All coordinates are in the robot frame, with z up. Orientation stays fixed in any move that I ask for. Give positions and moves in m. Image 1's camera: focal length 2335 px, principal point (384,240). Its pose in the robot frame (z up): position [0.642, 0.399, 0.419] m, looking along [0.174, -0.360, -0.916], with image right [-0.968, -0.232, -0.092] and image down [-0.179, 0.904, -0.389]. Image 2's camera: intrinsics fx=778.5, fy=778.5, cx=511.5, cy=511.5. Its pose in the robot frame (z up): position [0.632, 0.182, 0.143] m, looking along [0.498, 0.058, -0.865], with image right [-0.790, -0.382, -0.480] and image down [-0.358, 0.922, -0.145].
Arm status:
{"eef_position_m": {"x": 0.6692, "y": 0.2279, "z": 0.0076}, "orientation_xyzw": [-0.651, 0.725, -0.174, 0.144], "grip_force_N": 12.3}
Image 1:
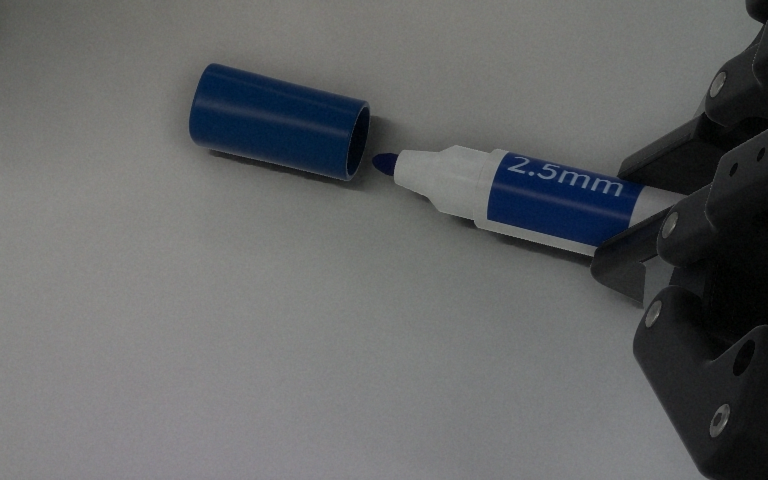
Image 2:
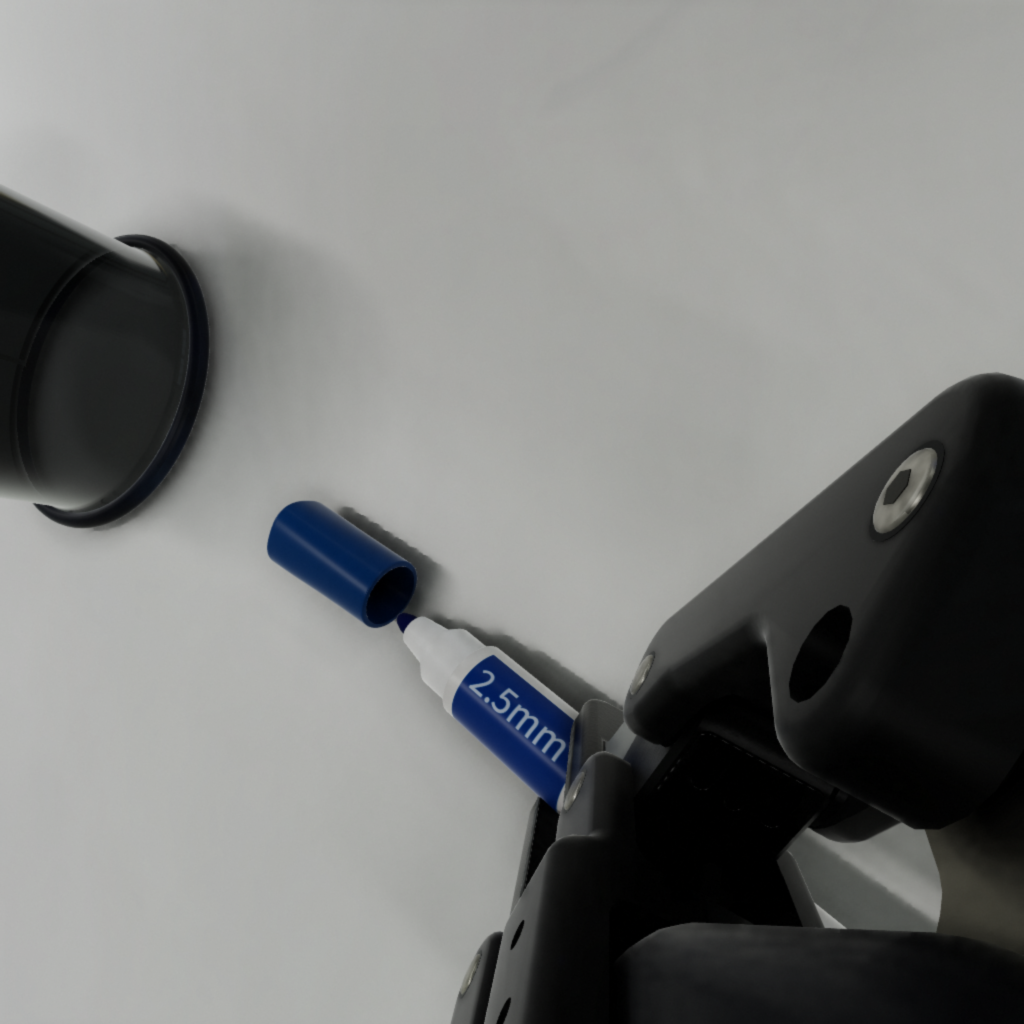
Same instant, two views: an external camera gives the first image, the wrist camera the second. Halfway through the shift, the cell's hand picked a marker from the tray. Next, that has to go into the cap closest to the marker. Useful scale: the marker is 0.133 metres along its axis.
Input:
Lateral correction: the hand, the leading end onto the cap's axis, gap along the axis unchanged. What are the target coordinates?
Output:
{"x": 0.6690, "y": 0.2251, "z": 0.0082}
